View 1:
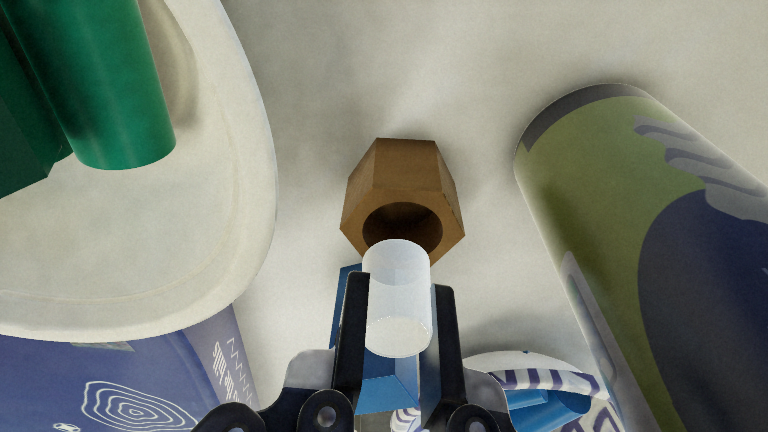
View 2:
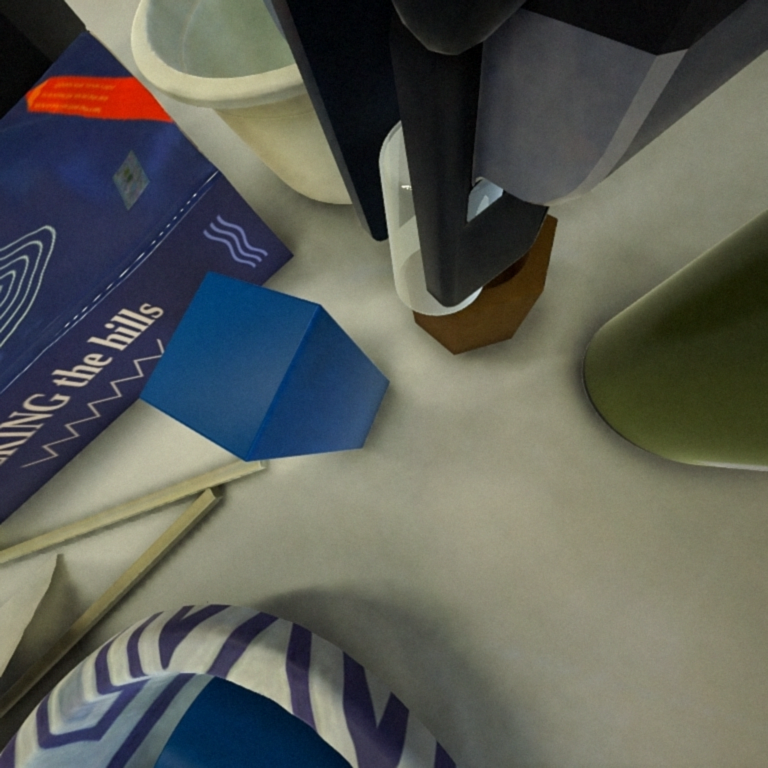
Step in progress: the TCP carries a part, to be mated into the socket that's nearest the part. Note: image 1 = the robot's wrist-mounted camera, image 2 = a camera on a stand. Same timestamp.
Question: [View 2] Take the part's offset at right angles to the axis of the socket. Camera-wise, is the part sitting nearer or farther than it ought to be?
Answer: nearer
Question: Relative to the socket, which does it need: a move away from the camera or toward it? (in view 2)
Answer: away
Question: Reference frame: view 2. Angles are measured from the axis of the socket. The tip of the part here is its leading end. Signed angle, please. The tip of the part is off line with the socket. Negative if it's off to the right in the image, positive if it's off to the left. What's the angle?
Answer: 3°
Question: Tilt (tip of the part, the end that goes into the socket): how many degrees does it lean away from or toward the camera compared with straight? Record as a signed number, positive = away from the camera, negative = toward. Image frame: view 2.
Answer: -3°
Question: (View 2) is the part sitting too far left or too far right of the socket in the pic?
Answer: too far left
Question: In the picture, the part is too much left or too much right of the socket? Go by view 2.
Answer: Too much left
